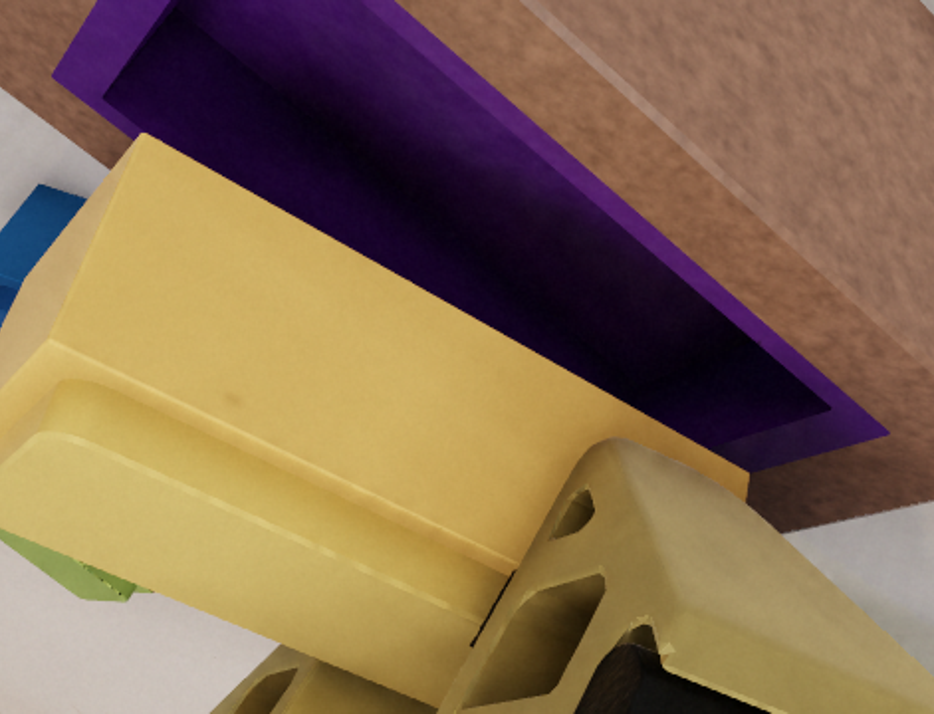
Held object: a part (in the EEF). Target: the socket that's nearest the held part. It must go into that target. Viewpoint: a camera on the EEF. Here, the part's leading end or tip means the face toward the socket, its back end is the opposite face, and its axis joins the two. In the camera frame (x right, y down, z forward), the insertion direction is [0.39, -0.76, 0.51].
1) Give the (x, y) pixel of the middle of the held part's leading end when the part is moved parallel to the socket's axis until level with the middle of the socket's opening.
(441, 281)
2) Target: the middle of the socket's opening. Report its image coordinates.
(455, 248)
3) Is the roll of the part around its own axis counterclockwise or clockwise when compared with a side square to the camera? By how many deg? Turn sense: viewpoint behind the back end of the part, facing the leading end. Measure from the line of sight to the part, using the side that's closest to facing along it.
Clockwise, 23 deg
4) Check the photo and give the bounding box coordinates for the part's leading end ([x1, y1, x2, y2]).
[24, 129, 751, 539]
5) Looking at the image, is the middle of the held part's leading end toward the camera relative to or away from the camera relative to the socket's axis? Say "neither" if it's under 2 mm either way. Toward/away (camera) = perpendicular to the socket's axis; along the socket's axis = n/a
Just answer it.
Away
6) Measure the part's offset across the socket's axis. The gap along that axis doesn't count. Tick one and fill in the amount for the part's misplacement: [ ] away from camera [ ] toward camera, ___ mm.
Away from camera, 6 mm
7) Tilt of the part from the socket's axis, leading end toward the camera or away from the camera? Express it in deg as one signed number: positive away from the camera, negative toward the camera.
0
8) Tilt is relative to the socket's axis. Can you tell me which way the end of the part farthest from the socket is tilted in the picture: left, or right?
Right
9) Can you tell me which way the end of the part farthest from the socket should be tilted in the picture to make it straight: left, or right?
Left
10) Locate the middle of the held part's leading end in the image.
(388, 375)
